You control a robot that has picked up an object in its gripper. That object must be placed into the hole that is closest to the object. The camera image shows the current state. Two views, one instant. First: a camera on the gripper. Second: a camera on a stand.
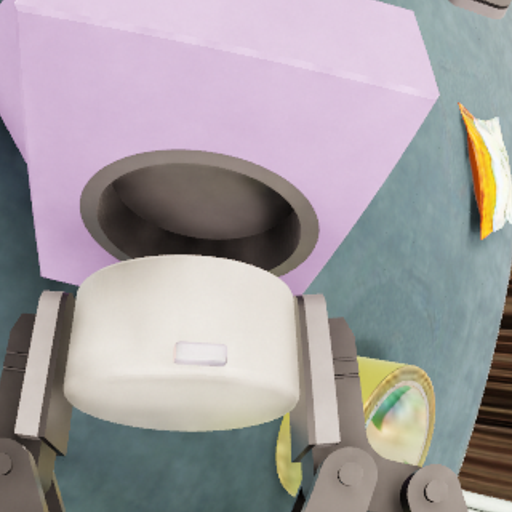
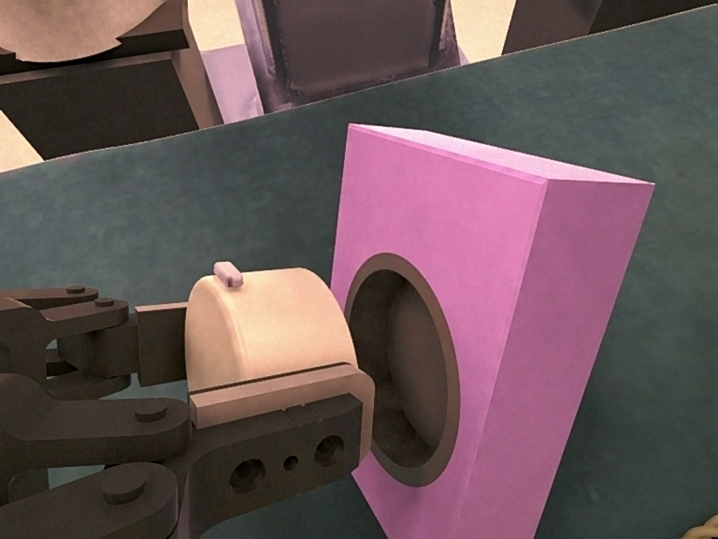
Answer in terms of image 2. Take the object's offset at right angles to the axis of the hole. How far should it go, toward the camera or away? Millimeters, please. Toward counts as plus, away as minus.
-2.1 mm
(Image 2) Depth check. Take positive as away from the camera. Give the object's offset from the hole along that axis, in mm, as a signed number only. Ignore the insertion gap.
-2.1
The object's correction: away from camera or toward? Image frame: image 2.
Away from the camera.
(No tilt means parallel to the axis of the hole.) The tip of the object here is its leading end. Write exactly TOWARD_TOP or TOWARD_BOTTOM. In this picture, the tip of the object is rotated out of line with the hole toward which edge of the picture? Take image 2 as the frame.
TOWARD_TOP
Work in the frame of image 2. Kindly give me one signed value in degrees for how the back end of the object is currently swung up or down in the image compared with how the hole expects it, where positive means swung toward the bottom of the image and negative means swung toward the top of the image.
+4°
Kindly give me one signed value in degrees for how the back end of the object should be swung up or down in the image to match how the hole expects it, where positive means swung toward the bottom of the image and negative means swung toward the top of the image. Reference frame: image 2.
-4°
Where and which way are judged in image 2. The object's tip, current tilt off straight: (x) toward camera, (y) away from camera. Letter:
y
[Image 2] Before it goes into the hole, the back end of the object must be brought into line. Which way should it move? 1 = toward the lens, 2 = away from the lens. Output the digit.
2
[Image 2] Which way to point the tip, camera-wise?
Toward the camera.
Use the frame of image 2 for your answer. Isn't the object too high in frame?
Yes
